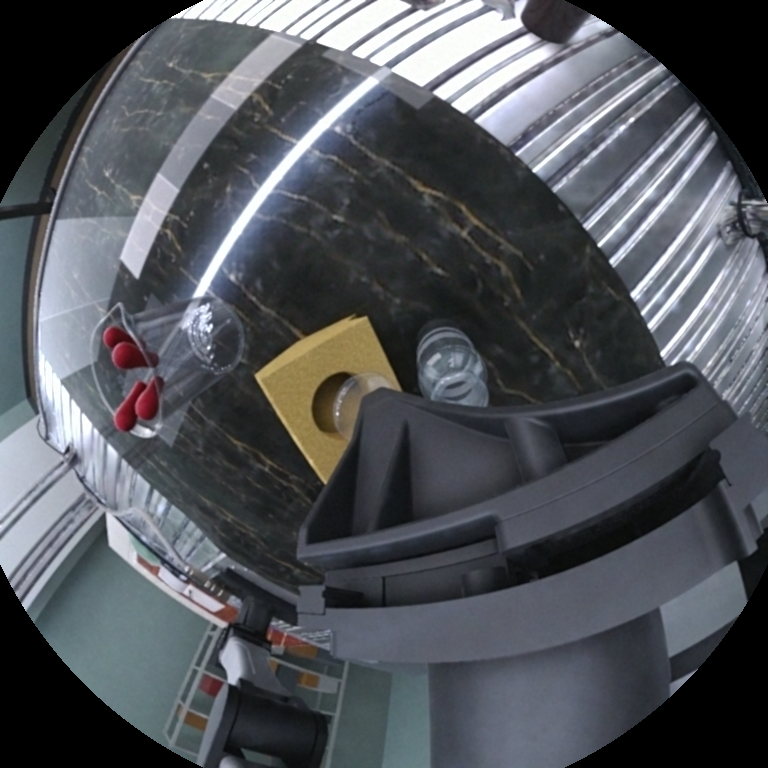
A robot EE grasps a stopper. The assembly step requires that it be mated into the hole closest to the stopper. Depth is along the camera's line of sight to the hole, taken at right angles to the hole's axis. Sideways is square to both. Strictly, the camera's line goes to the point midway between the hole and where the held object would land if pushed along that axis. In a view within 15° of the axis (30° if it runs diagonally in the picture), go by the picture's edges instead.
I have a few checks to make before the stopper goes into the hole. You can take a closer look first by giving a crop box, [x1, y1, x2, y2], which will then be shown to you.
[290, 330, 420, 460]
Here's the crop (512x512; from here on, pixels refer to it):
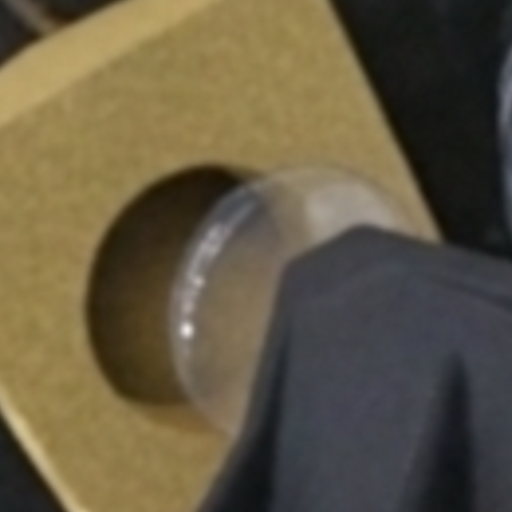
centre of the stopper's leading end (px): (295, 308)
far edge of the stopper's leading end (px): (399, 349)
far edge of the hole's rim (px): (328, 343)
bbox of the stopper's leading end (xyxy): [164, 163, 410, 448]
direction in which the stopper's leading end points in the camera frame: [-0.59, -0.11, 0.80]
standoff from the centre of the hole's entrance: 20 mm
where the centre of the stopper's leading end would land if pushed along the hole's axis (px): (234, 286)

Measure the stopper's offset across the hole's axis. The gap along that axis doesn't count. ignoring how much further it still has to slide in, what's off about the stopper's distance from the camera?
it's too far

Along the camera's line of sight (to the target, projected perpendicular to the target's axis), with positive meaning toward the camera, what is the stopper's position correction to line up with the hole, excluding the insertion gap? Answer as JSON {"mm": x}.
{"mm": 2}

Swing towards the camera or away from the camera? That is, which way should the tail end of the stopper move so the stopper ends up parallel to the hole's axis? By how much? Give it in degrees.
towards, 6.3°

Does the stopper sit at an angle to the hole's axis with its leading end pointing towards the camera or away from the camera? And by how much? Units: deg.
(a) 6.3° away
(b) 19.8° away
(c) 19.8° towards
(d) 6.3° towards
d
